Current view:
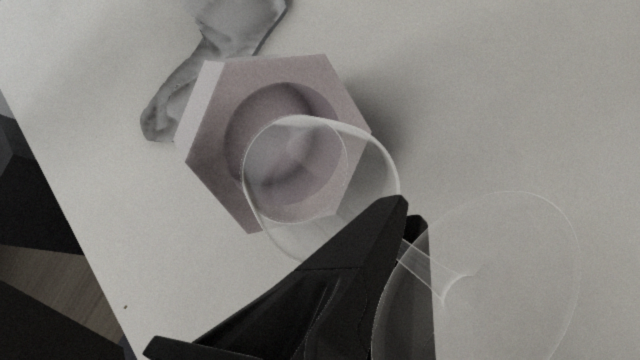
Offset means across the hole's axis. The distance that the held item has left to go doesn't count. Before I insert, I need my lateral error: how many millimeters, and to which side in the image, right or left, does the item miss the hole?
4.3 mm, right

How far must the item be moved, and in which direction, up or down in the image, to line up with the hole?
12.0 mm up
